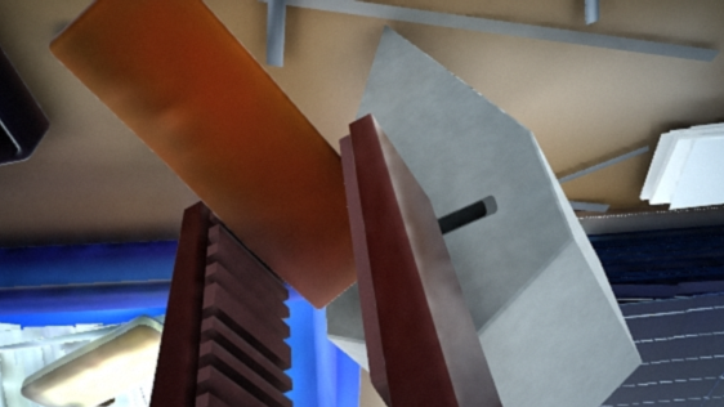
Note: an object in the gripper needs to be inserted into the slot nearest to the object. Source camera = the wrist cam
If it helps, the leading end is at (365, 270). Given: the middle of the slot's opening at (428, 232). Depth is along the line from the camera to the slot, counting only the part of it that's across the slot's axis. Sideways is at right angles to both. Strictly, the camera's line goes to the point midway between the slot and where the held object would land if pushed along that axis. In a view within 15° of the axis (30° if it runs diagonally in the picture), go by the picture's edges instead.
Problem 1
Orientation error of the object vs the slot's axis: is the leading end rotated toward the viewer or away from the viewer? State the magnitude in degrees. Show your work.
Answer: If it were straight, the object would be seen about 45° from end-on
It's seen about 46° from end-on
Its back end leans 46 - 45 = 1° away from the viewer, so its leading end points toward the viewer
=> Toward, 1°
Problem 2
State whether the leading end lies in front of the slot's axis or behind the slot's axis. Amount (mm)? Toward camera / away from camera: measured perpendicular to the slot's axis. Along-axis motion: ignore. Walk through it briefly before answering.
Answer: Leading end at (365, 270), slot at (428, 232)
Gap along the axis ≈ 8.8 mm
Pushed straight in, it lands at (388, 294)
Its miss has a component of 20.2 px toward the viewer
Scale that way ≈ 3.76 px/mm
Offset = 20.2 / 3.76 = 5.4 mm
=> In front, 5.4 mm
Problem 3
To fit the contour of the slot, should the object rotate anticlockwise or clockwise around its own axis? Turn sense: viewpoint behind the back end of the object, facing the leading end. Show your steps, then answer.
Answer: Across its leading end, its midline runs from (317, 309) to (414, 231)
Matched to the slot, that would run from (313, 293) to (420, 246)
So it's rolled about 21° anticlockwise
=> Clockwise
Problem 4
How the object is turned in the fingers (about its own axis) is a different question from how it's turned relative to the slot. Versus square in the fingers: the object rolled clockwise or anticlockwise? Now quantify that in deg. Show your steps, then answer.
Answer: Across its leading end, its midline runs from (317, 309) to (414, 231)
Square in the fingers, that would run from (313, 294) to (420, 245)
So it's rolled about 19° anticlockwise
=> Anticlockwise, 19°
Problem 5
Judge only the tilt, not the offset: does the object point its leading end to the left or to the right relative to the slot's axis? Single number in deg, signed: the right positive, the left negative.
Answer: 0
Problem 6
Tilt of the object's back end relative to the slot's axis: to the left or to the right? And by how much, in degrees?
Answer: 0°
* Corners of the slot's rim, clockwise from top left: (373, 248), (483, 199), (487, 214), (375, 263)
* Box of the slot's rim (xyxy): [373, 199, 487, 263]
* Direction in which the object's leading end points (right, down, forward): [0.54, 0.55, 0.64]
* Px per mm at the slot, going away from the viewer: 3.7
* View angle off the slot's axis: 44°
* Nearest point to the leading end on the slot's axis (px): (407, 206)
